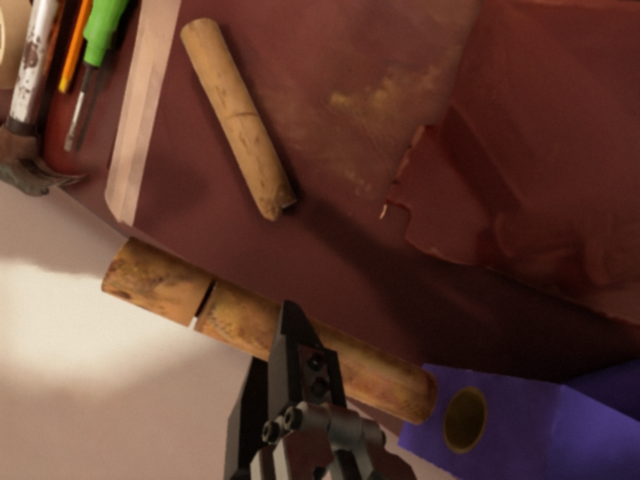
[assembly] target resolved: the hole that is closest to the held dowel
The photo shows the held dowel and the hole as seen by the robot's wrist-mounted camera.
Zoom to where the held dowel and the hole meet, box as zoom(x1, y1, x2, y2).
zoom(310, 250, 540, 480)
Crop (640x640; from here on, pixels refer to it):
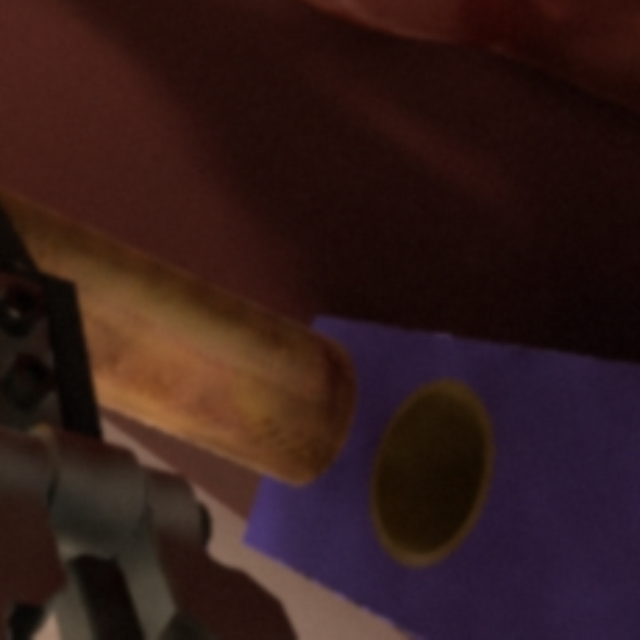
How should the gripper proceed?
Move the held dowel 1 mm toward the bottom of the picture and 9 mm to the near side. Then guide it straight in.
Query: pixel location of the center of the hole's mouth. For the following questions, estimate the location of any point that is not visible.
(428,469)
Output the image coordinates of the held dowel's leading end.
(314,412)
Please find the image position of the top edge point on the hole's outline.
(454,391)
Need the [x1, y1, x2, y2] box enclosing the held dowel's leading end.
[272, 341, 361, 486]
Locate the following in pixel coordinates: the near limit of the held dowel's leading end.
(354,429)
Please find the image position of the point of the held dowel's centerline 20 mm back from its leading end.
(208,365)
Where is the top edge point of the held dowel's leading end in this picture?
(339,342)
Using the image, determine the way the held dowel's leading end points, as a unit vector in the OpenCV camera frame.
[0.87, 0.44, 0.21]
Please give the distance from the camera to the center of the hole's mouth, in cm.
21.3 cm
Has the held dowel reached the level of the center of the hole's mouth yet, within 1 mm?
no
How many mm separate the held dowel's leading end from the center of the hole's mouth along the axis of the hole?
16 mm
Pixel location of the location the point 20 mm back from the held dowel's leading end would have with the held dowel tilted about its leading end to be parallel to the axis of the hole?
(208,363)
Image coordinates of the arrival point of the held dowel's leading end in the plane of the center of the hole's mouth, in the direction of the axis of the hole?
(397,449)
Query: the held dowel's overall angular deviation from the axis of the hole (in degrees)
1
